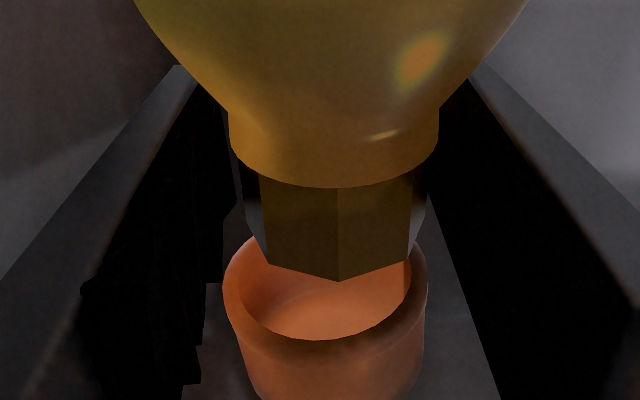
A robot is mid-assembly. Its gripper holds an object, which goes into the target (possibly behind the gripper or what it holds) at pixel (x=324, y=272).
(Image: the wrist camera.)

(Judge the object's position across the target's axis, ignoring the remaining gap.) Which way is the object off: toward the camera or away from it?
Away from the camera, 1.4 mm.
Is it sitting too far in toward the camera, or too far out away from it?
Too far out away from it
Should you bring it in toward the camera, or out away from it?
In toward the camera
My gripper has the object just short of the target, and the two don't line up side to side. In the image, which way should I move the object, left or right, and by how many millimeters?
Left, 2.6 mm
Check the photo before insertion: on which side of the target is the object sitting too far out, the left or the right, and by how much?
The right, 2.6 mm
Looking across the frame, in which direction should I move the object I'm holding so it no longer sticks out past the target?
To the left.
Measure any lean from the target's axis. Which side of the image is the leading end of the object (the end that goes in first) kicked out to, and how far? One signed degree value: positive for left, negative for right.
4°
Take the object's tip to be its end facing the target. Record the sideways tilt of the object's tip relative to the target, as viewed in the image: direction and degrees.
Left, 4°
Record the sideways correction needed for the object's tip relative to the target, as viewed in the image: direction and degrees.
Right, 4°
